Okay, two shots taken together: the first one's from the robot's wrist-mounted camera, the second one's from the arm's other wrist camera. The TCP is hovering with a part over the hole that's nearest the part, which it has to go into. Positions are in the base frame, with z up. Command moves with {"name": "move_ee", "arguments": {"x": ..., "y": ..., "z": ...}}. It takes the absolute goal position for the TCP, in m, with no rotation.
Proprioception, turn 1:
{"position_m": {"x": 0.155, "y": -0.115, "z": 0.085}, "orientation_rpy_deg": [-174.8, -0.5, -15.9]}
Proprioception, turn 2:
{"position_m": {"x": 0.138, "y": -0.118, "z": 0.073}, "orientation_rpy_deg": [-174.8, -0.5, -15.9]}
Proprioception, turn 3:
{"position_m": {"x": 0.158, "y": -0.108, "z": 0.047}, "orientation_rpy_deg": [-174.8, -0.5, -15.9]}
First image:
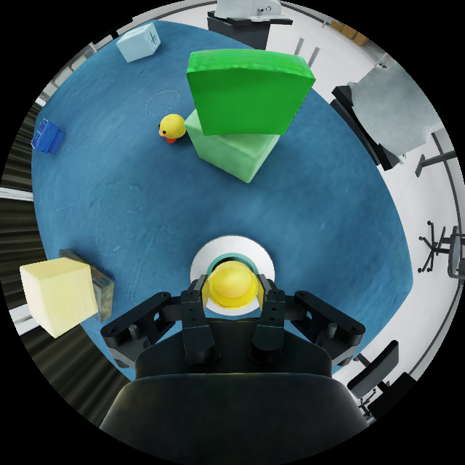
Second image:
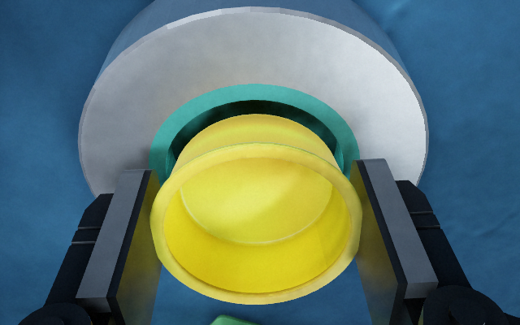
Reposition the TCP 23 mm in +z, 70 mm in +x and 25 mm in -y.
{"name": "move_ee", "arguments": {"x": 0.228, "y": -0.133, "z": 0.070}}
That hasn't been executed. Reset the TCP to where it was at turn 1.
{"name": "move_ee", "arguments": {"x": 0.155, "y": -0.115, "z": 0.085}}
